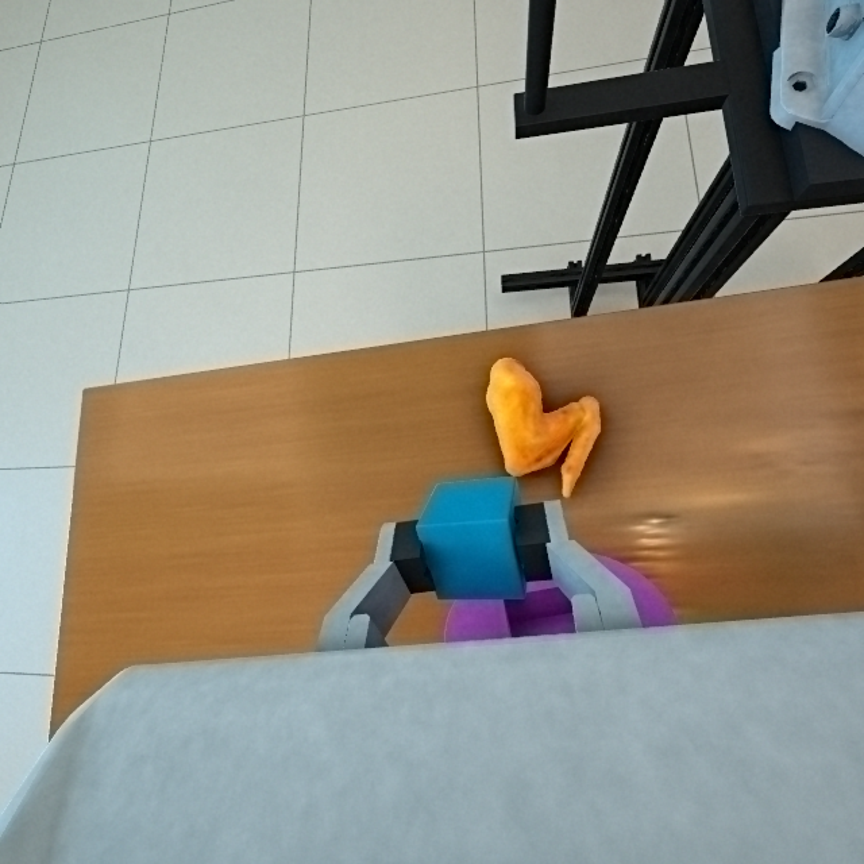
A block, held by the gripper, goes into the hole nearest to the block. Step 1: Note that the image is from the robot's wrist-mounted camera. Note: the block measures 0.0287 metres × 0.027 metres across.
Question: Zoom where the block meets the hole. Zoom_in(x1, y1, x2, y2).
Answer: zoom_in(300, 330, 660, 690)
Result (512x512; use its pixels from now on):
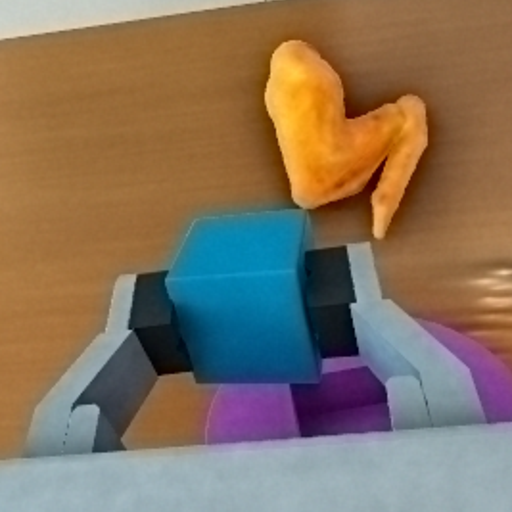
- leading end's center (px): (265, 344)
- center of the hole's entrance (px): (358, 411)
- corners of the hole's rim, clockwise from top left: (288, 379), (405, 359), (445, 450), (304, 472)
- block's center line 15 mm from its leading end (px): (251, 292)
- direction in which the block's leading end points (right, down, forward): [0.24, 0.91, 0.32]
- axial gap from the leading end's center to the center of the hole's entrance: 26.9 mm
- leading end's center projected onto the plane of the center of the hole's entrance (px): (286, 429)
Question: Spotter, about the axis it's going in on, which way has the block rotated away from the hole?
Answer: Clockwise
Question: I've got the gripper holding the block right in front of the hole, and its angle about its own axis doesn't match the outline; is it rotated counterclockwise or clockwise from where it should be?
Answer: It's rotated 13° clockwise from where it should be.
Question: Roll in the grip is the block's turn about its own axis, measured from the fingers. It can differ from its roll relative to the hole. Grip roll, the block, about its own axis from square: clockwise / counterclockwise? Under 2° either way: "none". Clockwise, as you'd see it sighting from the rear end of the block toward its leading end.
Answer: clockwise
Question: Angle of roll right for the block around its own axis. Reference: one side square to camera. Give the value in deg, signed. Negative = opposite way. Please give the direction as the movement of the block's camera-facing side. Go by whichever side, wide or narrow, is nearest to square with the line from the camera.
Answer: -17
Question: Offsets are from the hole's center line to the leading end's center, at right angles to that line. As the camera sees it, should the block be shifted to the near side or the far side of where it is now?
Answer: the far side
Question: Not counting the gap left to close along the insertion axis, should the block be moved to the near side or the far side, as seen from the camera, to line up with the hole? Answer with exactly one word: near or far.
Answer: far
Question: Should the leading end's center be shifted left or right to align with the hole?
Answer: right
